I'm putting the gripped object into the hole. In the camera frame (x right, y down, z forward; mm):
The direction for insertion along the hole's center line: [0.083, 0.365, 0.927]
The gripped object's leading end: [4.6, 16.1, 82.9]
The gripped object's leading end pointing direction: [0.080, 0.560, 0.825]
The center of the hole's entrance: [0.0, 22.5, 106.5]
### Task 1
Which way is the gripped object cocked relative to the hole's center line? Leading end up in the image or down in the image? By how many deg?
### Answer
12.6° down
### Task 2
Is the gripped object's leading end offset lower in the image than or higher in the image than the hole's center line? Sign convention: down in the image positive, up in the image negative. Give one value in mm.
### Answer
3
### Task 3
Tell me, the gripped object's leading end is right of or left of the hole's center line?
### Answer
Right
